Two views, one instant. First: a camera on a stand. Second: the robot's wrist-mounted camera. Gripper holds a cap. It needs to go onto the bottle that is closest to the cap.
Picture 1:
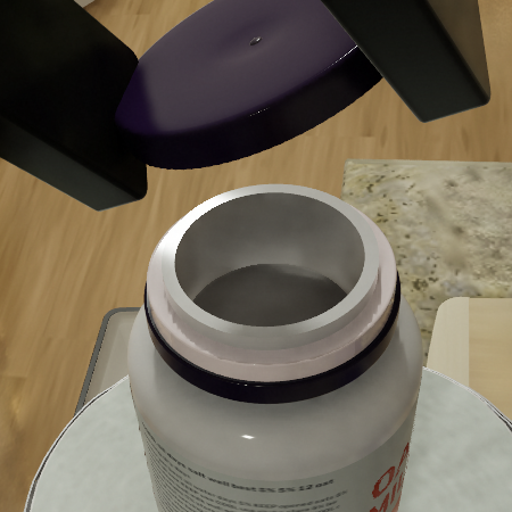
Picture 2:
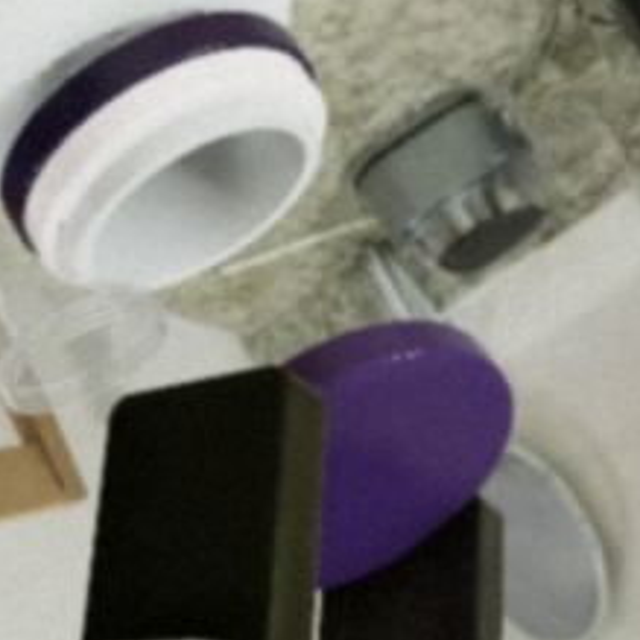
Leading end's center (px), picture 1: [264, 73]
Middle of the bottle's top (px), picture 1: [267, 254]
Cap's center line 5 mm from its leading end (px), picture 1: [248, 38]
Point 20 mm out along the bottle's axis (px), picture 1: [264, 151]
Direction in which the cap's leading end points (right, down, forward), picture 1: [0.49, 0.69, 0.53]
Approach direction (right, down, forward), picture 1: [0.20, 0.60, 0.77]
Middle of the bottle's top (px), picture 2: [202, 212]
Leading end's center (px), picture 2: [343, 451]
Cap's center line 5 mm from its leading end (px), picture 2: [364, 484]
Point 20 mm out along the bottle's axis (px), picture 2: [287, 355]
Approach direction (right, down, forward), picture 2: [-0.50, -0.84, 0.20]
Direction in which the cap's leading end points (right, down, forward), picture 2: [-0.43, -0.71, 0.56]
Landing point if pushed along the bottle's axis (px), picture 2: [202, 212]
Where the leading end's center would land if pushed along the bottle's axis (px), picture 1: [268, 255]
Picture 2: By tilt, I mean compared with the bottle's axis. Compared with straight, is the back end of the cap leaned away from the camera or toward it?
Toward the camera
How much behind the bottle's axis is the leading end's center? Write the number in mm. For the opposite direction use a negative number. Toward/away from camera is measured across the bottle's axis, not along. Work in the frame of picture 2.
0.2
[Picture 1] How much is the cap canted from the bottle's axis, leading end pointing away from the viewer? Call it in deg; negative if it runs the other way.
-11
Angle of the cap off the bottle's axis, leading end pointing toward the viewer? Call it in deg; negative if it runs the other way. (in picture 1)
11
